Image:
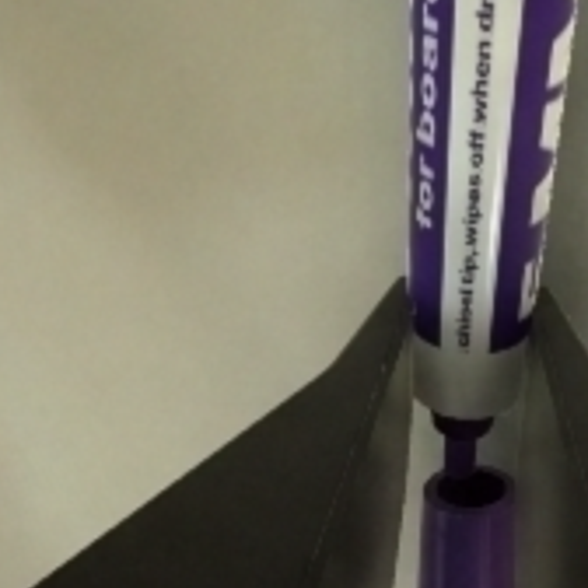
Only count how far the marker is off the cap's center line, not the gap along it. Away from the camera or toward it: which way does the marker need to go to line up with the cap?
toward

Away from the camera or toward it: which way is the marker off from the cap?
away

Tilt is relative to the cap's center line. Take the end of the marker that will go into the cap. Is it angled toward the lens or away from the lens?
Away from the lens

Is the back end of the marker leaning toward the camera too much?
Yes

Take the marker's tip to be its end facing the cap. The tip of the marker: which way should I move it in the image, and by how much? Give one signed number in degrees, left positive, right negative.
-3°

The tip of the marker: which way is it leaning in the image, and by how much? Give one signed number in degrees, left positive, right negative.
3°

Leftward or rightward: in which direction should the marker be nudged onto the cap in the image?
Rightward
